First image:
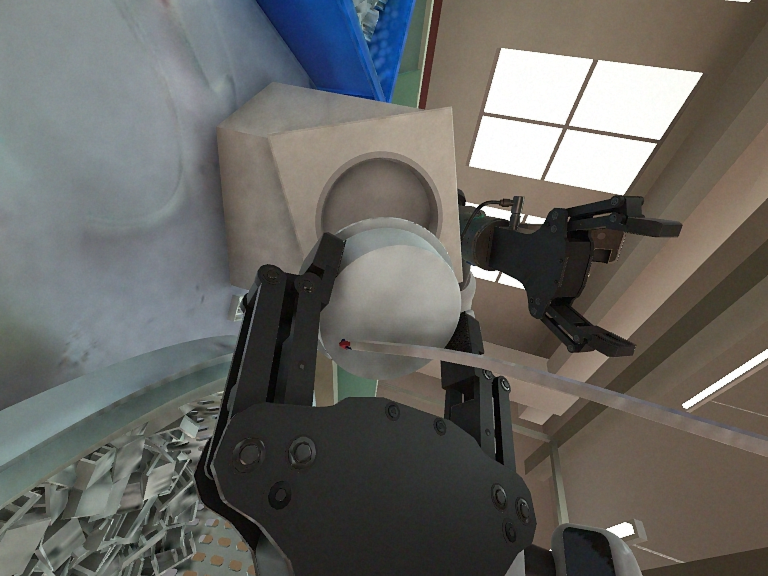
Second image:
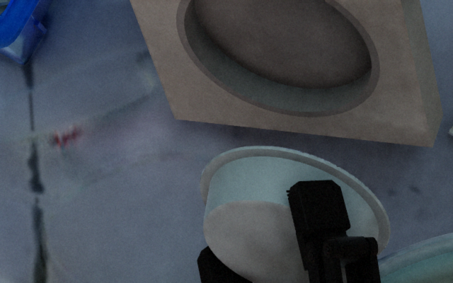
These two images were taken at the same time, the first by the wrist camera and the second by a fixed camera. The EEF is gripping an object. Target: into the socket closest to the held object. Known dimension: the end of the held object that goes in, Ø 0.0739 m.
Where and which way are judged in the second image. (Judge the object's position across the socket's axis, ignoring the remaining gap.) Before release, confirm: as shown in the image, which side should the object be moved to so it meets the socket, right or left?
Left

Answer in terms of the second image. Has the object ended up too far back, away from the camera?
Yes
